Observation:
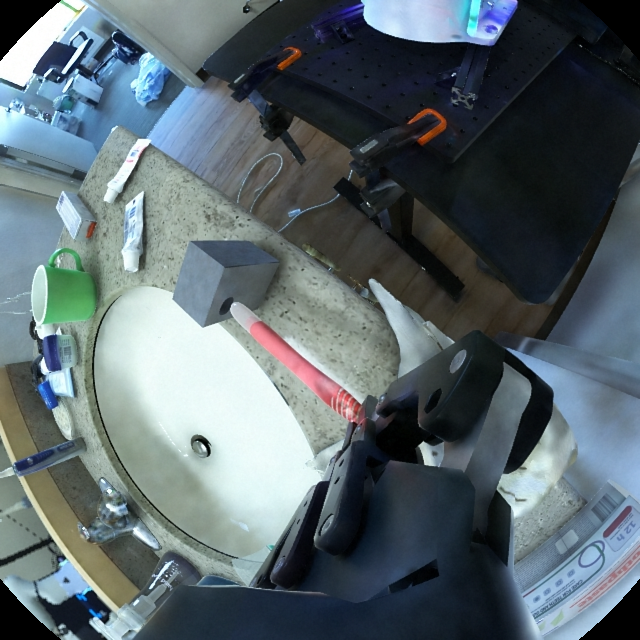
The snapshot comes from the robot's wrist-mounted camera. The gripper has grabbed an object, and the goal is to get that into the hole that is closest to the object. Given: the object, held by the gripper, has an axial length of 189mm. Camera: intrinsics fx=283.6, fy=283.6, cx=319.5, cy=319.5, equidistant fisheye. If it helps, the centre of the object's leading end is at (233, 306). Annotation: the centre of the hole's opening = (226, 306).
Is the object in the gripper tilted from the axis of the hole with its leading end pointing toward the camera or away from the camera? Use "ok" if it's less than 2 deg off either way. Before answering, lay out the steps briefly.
If it were straight, the object would be seen about 63° from end-on
It's seen about 48° from end-on
Its rear end leans 63 - 48 = 15° toward the camera, so its leading end points away from the camera
Final answer: away
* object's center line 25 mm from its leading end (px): (254, 325)
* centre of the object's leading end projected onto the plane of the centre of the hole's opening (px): (229, 302)
